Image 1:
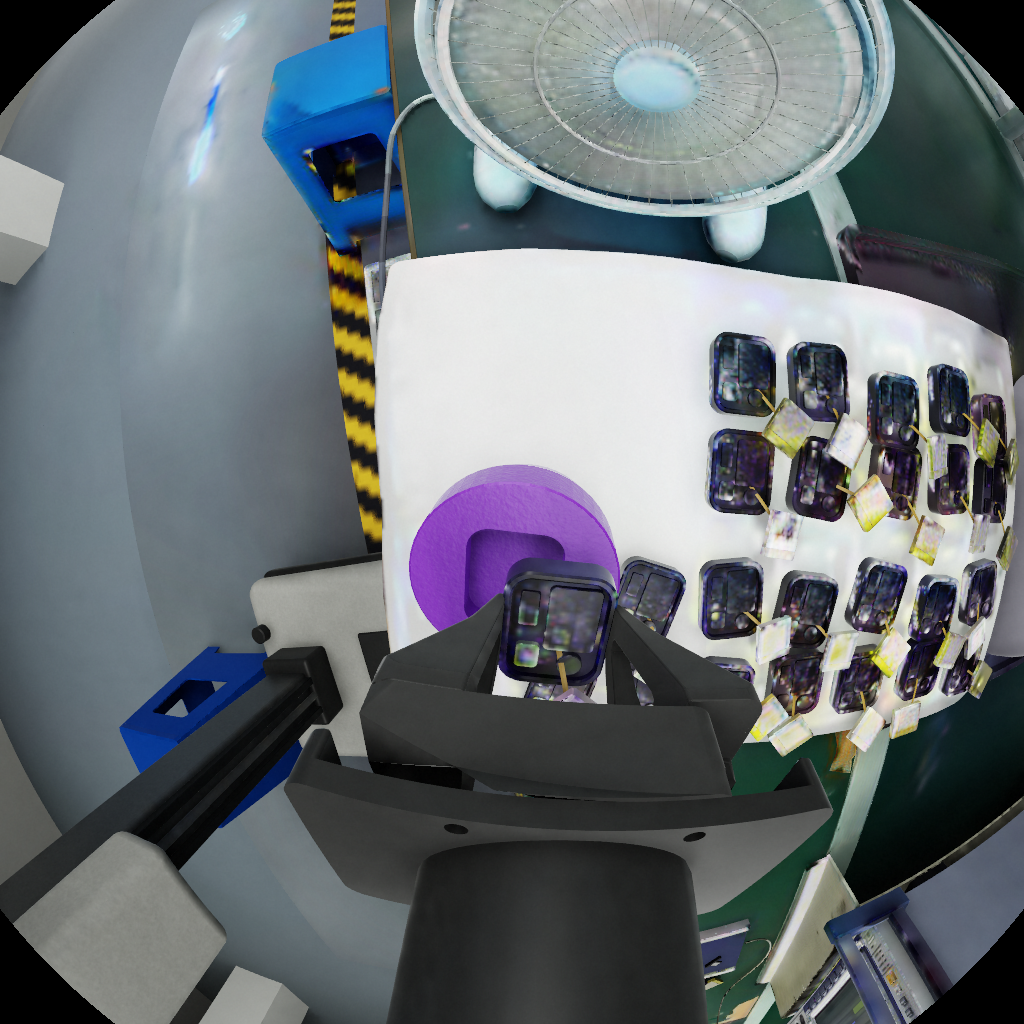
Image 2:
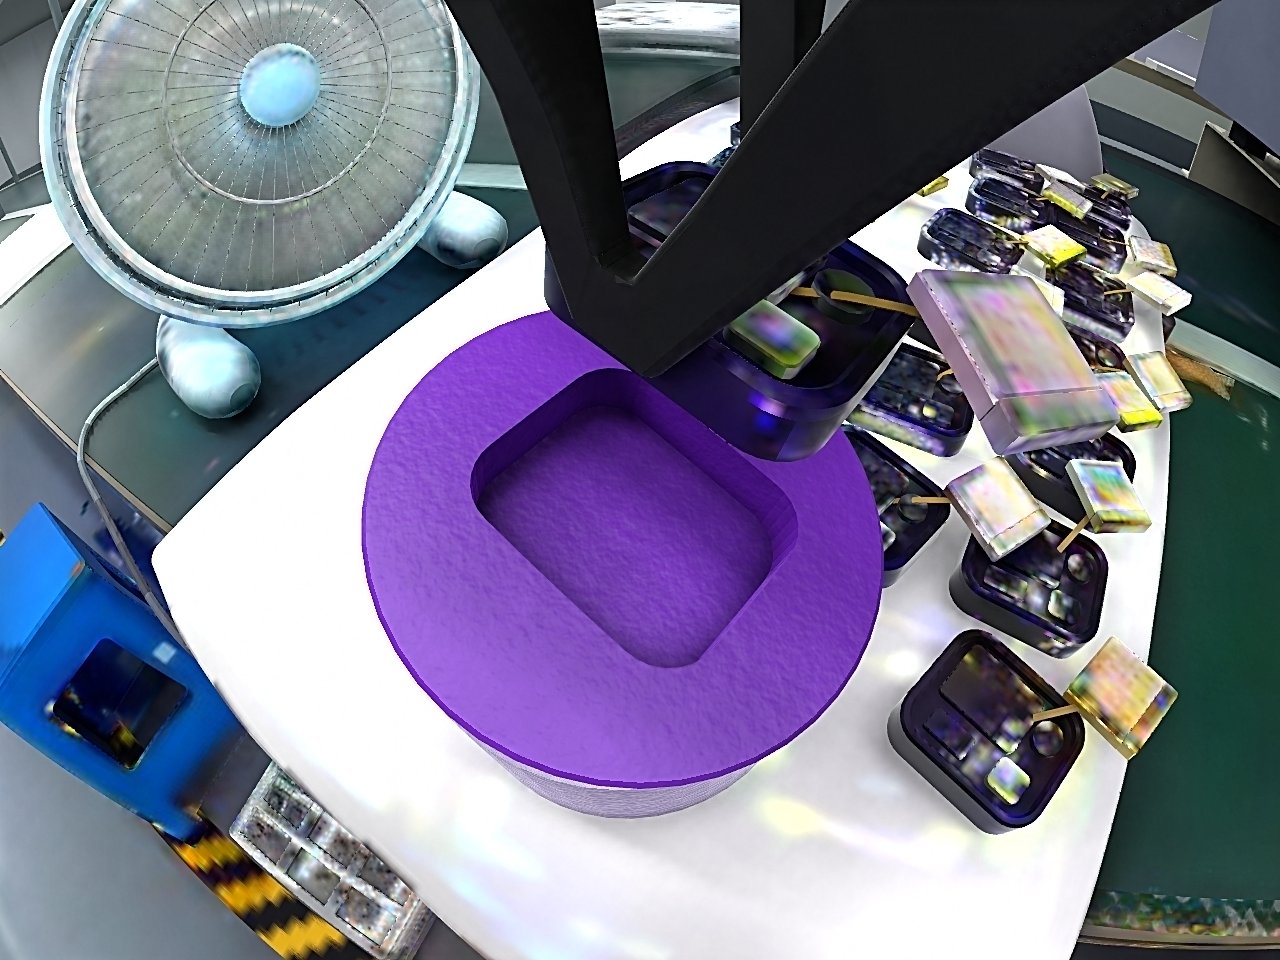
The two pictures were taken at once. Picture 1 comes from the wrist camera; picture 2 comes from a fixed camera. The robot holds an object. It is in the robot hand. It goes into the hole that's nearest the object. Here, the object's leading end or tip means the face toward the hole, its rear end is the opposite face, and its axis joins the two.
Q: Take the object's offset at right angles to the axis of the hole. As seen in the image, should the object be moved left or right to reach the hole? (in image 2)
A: Left
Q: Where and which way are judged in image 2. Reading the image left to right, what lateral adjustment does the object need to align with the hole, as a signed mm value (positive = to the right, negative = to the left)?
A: -1.6 mm
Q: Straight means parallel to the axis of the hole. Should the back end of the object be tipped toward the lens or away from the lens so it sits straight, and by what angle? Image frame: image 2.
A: Toward the lens, 2°
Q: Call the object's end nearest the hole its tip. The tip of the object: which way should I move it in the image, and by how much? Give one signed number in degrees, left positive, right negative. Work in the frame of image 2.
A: 3°
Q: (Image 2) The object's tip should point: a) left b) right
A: a
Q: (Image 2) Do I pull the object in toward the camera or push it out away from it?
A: Pull it in toward the camera, 19.7 mm.
